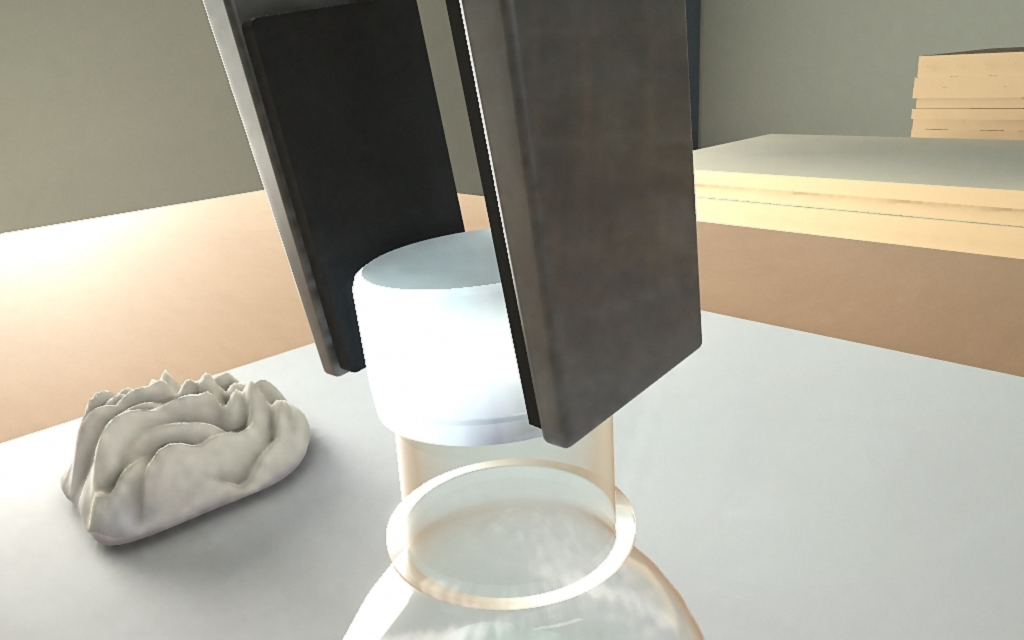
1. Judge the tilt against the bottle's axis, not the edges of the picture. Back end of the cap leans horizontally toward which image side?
Left

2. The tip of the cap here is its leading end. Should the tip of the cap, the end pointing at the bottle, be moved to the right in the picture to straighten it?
No
